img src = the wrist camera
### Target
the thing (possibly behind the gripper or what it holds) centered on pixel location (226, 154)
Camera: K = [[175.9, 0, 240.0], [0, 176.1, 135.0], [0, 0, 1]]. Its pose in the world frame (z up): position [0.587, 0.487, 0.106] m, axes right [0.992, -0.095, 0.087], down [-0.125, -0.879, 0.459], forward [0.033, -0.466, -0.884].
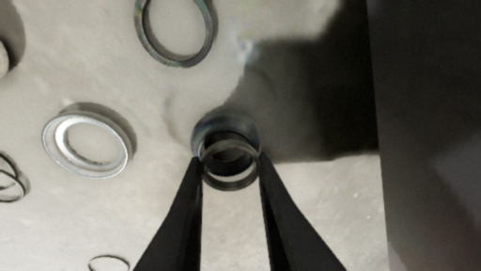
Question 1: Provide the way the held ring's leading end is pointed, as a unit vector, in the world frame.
[0.01, 0.07, -1.00]

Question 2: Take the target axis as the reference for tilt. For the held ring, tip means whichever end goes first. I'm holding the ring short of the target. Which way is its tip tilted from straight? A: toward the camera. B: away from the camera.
A

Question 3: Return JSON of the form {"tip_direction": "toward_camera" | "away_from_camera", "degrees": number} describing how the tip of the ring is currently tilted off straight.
{"tip_direction": "toward_camera", "degrees": 4}

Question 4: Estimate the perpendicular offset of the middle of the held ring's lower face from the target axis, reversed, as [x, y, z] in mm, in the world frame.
[-1.7, 3.7, 0.0]

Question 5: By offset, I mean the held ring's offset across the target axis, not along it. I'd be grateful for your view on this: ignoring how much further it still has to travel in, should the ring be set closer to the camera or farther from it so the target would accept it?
closer

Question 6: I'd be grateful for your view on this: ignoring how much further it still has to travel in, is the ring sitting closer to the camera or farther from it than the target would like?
farther

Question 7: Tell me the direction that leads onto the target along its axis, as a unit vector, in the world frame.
[0.00, 0.00, -1.00]

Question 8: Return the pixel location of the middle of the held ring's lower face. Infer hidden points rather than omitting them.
[230, 163]

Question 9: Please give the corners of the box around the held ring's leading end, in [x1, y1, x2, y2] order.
[200, 139, 258, 184]

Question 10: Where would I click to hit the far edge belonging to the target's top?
[227, 177]

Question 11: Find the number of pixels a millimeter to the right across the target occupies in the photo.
1.6

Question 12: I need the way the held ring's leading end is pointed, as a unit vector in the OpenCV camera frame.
[-0.09, -0.52, 0.85]

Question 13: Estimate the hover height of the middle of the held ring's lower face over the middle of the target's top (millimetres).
4.7 mm

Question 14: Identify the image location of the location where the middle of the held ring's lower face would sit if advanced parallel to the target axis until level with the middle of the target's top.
[229, 159]
